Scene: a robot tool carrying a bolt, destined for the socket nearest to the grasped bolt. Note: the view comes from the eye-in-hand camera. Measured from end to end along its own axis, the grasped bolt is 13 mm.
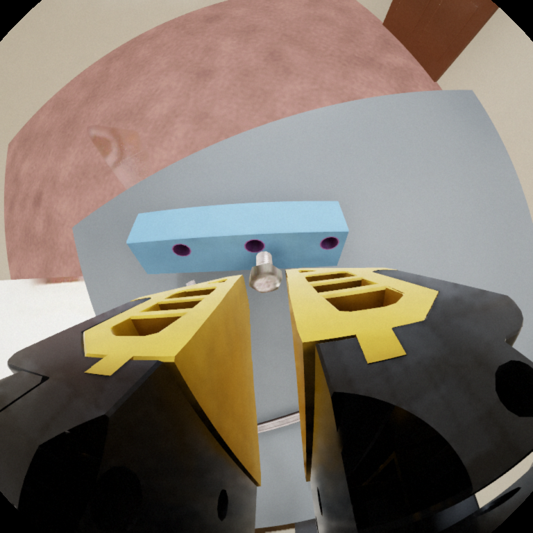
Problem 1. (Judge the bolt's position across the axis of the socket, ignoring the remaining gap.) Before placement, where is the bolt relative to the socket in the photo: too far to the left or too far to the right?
It's too far to the right.

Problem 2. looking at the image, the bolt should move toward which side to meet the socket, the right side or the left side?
the left side

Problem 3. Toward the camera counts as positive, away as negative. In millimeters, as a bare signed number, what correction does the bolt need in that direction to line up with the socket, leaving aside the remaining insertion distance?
3.5

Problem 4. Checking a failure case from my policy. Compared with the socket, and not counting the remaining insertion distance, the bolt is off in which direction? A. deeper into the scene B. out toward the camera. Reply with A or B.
A

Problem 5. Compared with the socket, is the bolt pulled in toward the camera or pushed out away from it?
Pushed out

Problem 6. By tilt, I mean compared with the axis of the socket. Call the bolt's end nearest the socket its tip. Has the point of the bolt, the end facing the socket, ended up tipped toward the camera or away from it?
Away from it
